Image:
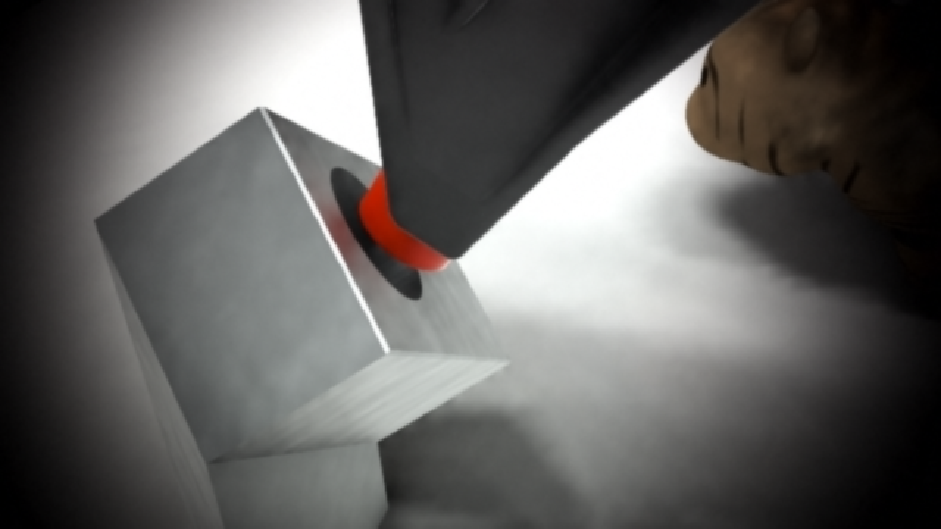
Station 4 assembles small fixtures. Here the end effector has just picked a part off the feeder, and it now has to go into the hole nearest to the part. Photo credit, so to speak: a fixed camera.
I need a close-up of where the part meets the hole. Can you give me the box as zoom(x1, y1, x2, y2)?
zoom(160, 100, 490, 430)
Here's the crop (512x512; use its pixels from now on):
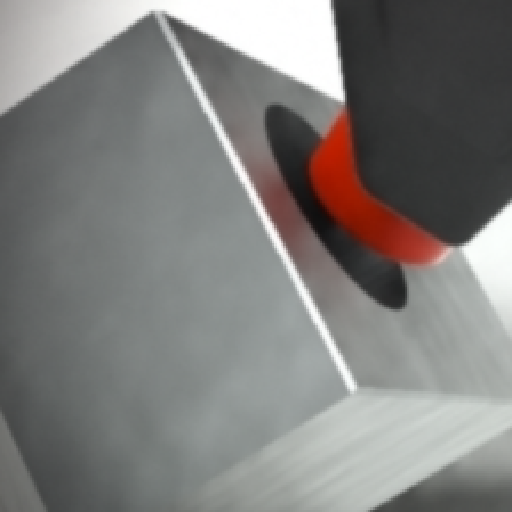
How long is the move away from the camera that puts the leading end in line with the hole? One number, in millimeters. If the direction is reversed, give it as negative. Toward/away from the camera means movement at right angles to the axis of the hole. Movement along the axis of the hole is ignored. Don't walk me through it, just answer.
1
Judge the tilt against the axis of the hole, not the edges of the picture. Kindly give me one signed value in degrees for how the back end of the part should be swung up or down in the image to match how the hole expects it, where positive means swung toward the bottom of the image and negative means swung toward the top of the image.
+18°
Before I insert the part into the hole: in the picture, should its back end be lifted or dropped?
Dropped
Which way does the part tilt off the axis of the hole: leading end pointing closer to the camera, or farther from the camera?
farther
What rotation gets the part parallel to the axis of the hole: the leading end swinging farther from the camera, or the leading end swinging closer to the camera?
closer
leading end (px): (377, 208)
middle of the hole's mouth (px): (338, 206)
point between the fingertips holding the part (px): (407, 166)
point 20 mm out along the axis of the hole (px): (500, 103)
